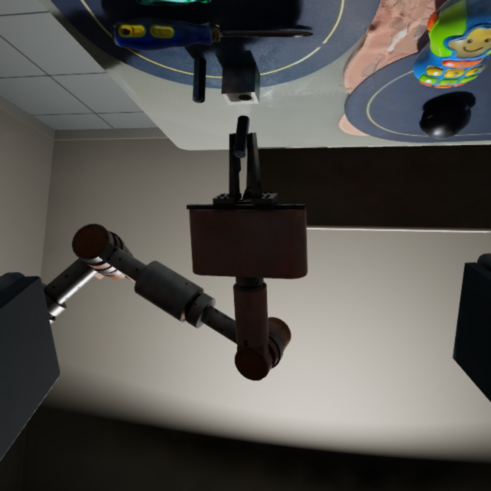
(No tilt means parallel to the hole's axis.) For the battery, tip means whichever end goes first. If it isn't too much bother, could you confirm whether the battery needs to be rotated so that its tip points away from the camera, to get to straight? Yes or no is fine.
No
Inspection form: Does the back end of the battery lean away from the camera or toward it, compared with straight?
The back end leans 13° toward the camera.
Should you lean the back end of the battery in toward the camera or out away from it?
away
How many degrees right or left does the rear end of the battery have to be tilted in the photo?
4° right.
